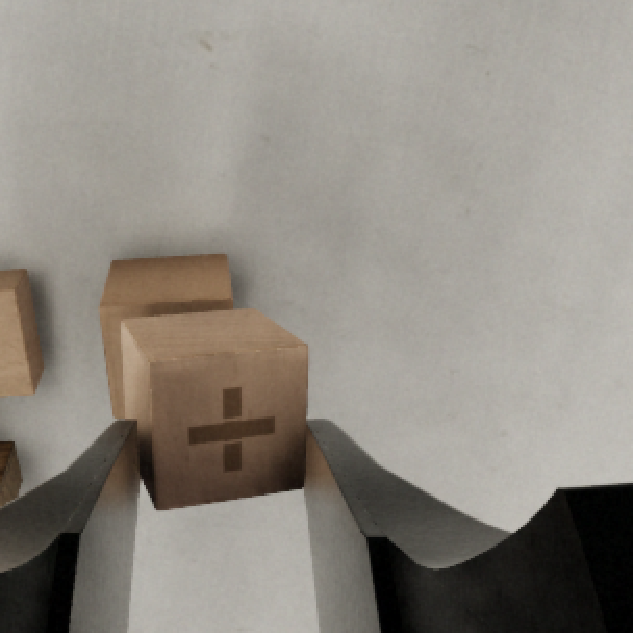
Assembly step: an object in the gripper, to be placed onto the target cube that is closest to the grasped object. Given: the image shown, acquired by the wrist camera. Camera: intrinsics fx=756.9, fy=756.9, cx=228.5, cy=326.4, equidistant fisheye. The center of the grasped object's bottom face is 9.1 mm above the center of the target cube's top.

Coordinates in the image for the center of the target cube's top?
(170, 361)

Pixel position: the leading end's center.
(190, 378)

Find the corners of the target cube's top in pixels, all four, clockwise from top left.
(96, 305), (233, 296), (239, 414), (112, 421)

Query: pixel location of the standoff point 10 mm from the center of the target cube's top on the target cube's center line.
(169, 383)

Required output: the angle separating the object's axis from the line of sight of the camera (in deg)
24°

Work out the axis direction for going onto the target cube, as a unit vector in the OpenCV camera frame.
[-0.05, -0.43, 0.90]

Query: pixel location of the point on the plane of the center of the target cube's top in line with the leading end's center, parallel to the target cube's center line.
(190, 359)

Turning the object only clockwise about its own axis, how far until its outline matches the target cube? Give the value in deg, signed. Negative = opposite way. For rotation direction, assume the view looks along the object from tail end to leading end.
-4

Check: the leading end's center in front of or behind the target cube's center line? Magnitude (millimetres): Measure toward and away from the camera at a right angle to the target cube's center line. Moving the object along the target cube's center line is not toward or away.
in front, 0.8 mm

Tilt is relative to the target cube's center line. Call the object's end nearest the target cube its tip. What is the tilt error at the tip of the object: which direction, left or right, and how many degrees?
Left, 14°

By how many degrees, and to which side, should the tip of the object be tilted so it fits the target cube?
14° to the right

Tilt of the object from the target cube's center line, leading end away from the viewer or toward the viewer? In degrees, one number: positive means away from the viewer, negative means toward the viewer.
11

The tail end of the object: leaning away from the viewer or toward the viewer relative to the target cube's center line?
toward

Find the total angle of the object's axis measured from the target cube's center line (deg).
18°
